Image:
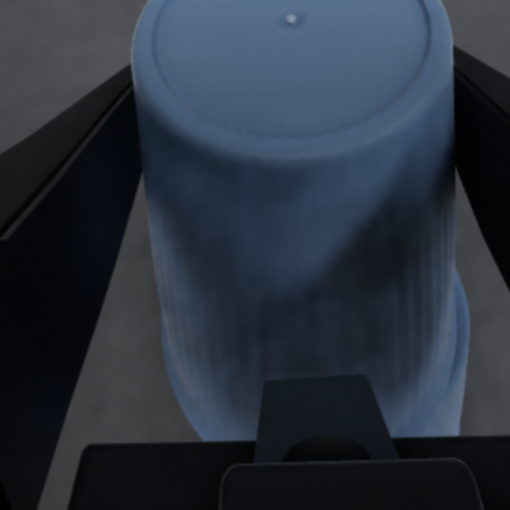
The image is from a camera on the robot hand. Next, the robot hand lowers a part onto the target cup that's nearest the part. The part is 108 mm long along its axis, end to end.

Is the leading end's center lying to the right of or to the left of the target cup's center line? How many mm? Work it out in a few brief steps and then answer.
Leading end at (307, 287), target cup at (374, 298)
Gap along the axis ≈ 12.0 mm
Pushed straight on, it lands at (307, 301)
Its miss has a component of 66.1 px to the left
Scale that way ≈ 3.29 px/mm
Offset = 66.1 / 3.29 = 20.1 mm
So: Left, 20.1 mm
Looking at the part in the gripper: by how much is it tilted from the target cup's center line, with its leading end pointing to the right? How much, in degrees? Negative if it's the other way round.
1
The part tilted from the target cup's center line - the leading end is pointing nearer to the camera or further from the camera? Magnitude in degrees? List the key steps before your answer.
If it were straight, the part would be seen about 18° from end-on
It's seen about 22° from end-on
Its top leans 22 - 18 = 4° further from the camera, so its leading end points nearer to the camera
So: Nearer, 4 deg
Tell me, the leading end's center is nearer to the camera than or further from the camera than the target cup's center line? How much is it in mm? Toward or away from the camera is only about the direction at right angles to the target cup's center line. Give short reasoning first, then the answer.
Leading end at (307, 287), target cup at (374, 298)
Gap along the axis ≈ 12.0 mm
Pushed straight on, it lands at (307, 301)
Its miss has a component of 13.5 px nearer to the camera
Scale that way ≈ 3.76 px/mm
Offset = 13.5 / 3.76 = 3.6 mm
So: Nearer, 3.6 mm
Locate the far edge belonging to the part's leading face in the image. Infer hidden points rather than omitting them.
(321, 156)
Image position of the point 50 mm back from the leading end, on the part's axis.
(301, 192)
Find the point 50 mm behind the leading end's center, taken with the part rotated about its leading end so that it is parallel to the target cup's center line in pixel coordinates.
(303, 207)
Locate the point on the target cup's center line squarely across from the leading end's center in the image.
(376, 283)
